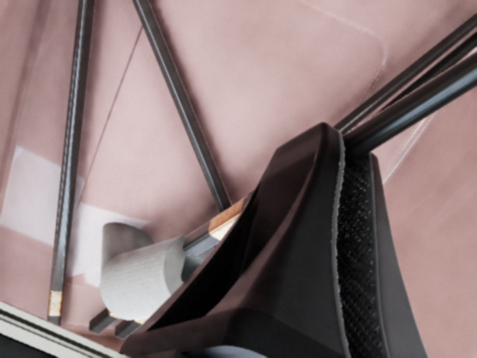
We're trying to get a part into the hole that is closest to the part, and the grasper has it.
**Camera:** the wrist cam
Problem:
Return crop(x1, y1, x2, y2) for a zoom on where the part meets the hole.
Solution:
crop(120, 140, 280, 300)
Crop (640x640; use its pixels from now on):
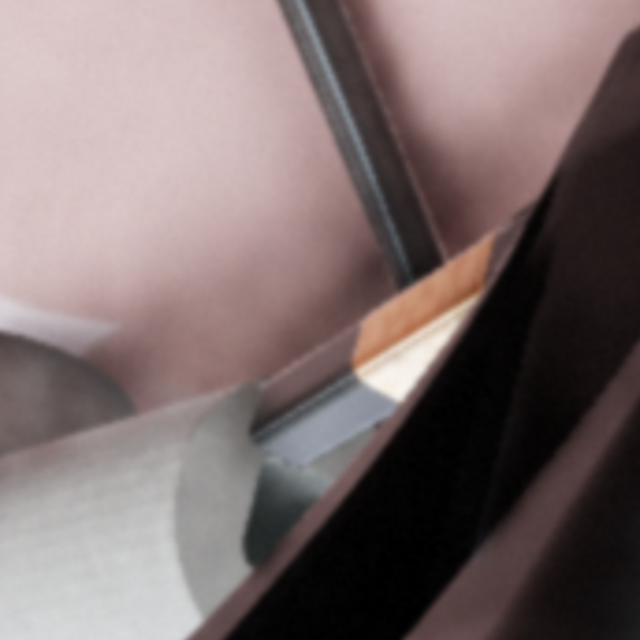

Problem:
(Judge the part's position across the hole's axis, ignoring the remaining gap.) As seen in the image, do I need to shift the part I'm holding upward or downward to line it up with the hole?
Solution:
downward

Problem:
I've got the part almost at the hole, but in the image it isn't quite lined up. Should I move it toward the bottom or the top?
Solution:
bottom

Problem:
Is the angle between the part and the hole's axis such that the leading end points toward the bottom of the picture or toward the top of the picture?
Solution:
Down

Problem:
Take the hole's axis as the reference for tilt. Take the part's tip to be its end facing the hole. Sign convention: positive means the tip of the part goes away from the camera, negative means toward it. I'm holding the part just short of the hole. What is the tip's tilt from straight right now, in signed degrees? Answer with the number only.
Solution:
2

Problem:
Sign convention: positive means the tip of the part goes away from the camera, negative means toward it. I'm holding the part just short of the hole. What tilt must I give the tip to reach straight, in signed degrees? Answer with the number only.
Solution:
-2

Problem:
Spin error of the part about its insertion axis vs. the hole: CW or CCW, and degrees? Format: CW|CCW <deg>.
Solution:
CW 6

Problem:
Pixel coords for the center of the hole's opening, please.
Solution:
(299, 526)

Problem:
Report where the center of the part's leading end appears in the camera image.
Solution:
(282, 427)

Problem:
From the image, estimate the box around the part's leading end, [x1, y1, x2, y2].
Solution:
[241, 379, 321, 475]

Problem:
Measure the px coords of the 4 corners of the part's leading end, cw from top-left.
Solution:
(261, 379), (321, 412), (303, 475), (241, 441)

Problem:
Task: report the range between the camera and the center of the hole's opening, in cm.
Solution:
20.0 cm

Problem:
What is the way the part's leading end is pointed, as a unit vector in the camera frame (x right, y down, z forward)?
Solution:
[-0.59, 0.42, 0.69]

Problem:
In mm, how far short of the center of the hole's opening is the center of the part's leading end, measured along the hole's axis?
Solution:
0.7 mm

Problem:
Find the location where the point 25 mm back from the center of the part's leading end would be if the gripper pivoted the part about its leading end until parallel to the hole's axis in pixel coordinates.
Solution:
(459, 378)

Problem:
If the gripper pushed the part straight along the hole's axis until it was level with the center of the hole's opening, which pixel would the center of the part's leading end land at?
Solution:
(277, 428)
